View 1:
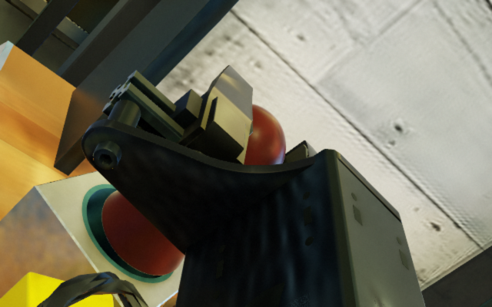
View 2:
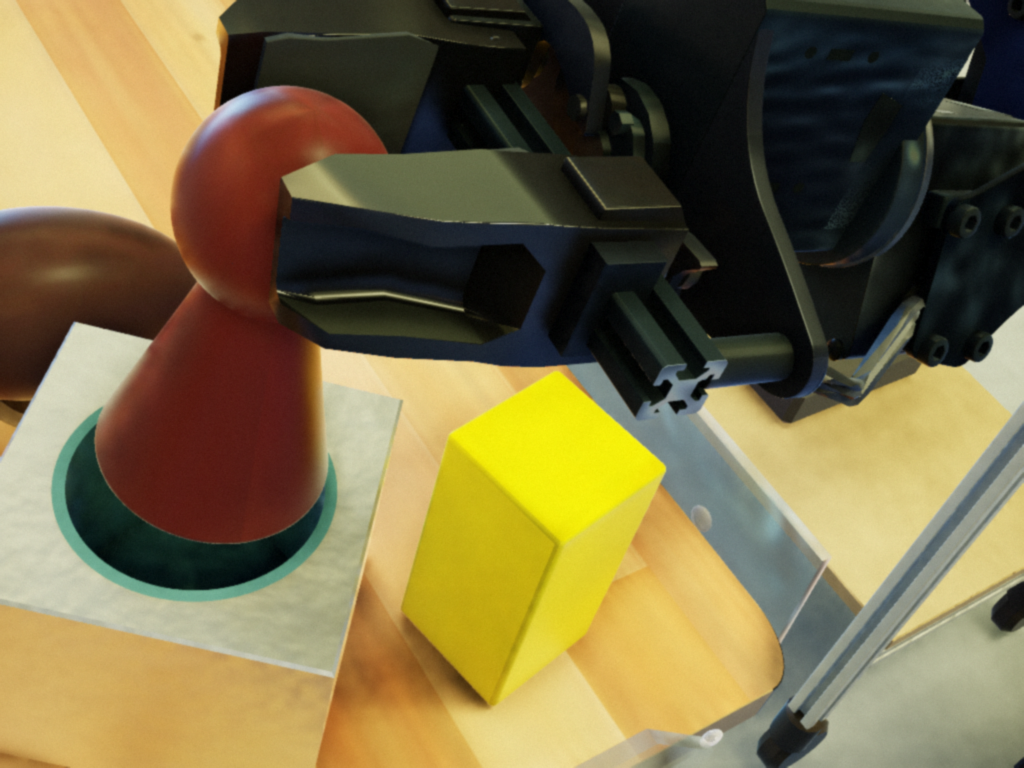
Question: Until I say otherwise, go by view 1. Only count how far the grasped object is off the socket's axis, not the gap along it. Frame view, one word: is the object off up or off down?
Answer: down

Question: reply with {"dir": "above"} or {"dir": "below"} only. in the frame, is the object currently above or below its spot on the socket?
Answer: {"dir": "below"}

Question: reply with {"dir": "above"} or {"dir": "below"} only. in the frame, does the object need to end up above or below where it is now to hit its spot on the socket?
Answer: {"dir": "above"}

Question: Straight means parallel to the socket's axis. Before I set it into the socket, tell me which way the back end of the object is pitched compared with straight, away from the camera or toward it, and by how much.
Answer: Toward the camera by 8°

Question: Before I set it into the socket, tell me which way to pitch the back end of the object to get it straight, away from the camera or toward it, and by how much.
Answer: Away from the camera by 8°

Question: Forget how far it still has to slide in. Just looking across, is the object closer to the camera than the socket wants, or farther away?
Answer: closer

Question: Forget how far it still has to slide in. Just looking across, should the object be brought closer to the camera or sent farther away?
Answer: farther away
